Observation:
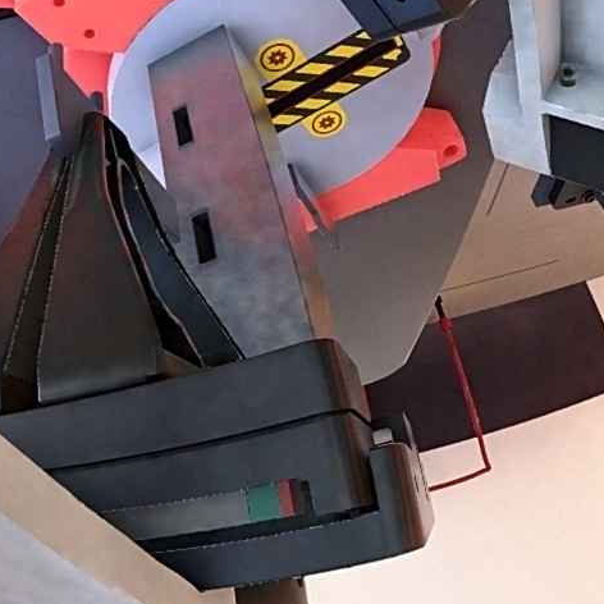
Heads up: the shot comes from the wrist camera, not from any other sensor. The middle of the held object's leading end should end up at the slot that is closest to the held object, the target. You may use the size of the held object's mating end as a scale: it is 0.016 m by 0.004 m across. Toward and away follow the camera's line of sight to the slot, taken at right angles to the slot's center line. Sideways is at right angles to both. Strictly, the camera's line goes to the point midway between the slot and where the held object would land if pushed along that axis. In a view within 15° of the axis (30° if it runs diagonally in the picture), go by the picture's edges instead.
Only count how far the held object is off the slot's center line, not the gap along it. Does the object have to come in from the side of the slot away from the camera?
Yes
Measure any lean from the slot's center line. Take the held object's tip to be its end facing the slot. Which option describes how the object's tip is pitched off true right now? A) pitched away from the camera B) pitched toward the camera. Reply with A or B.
A
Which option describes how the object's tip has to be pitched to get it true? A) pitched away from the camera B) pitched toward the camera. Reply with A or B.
B
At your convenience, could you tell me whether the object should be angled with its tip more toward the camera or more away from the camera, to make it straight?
Toward
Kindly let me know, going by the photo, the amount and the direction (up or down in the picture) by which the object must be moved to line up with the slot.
Up, 3 mm
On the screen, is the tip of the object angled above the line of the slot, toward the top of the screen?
No
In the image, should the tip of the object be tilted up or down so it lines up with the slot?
up
